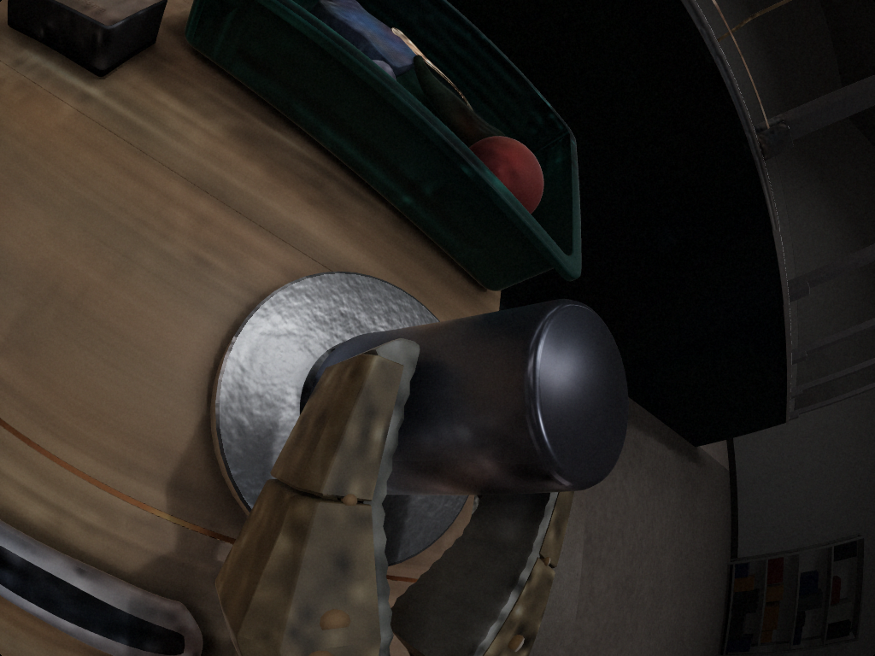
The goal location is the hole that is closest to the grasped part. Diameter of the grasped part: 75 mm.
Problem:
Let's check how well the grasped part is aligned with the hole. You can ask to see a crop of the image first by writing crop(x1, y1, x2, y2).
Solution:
crop(190, 200, 630, 640)
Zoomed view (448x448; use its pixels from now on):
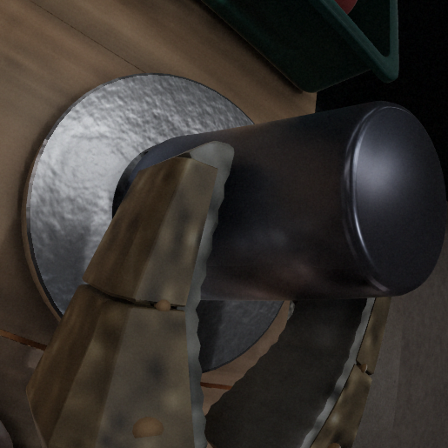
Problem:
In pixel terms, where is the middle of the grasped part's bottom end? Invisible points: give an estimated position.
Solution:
(200, 217)
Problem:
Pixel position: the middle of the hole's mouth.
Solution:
(188, 219)
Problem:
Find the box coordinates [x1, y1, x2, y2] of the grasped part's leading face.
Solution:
[120, 135, 266, 299]
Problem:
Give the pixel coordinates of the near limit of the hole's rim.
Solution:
(113, 235)
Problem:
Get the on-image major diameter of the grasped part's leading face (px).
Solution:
165
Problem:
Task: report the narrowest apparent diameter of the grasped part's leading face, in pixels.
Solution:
145
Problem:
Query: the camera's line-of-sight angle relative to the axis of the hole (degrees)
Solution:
32
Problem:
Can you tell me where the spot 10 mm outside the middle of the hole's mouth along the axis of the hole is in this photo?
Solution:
(199, 216)
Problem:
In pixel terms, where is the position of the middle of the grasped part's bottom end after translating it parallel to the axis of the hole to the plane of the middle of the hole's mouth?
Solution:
(187, 220)
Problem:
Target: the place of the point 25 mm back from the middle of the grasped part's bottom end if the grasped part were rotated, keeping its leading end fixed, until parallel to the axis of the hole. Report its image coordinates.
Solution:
(234, 209)
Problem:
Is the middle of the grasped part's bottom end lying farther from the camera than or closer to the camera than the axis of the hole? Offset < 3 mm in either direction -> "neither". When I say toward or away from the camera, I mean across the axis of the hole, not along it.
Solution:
neither
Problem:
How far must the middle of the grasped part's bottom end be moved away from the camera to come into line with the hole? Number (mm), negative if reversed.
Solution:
0.2
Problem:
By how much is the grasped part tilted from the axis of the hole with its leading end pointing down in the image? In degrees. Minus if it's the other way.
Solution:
-4
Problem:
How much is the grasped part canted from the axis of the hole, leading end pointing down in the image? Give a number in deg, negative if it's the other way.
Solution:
-4
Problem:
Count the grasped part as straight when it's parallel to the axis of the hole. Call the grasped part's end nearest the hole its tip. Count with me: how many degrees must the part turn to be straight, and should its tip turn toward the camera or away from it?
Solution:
5 degrees, toward the camera.
